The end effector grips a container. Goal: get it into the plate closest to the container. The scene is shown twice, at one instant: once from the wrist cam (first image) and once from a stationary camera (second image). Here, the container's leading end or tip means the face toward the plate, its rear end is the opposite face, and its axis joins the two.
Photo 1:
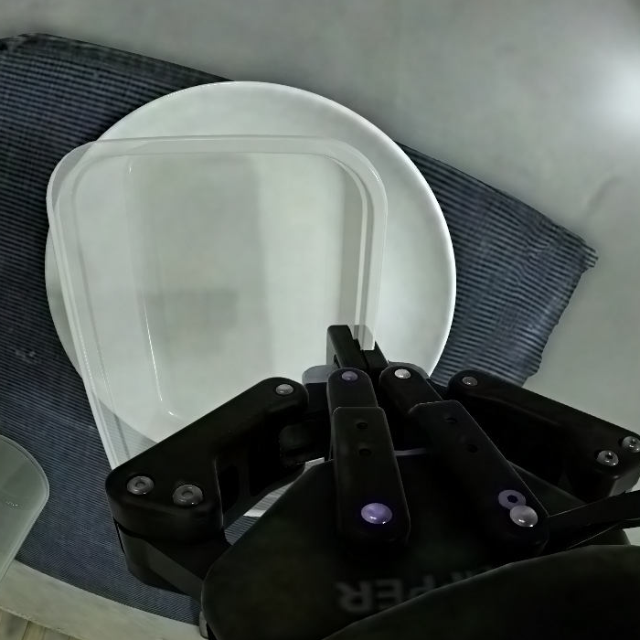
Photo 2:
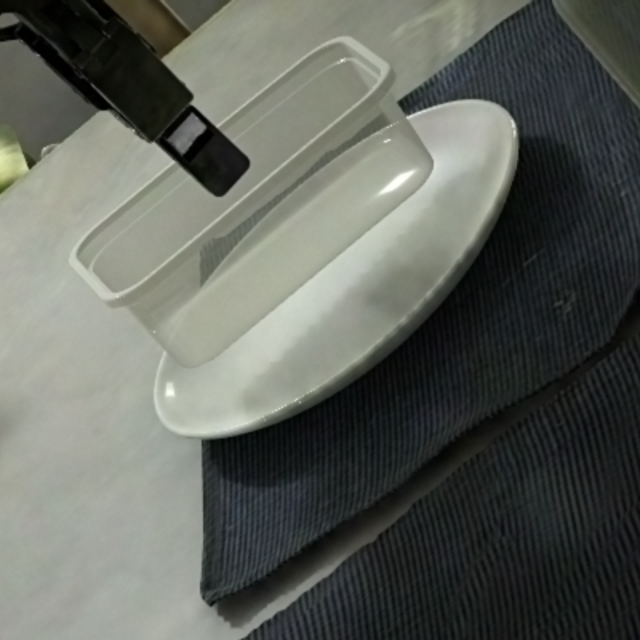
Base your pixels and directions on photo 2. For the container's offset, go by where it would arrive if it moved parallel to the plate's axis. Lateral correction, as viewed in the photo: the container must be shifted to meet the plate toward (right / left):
Right

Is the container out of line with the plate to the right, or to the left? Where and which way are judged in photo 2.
left

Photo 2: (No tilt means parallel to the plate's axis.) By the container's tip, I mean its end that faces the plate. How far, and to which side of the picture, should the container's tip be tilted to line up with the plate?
5° to the right

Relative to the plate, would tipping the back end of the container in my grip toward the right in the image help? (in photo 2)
No
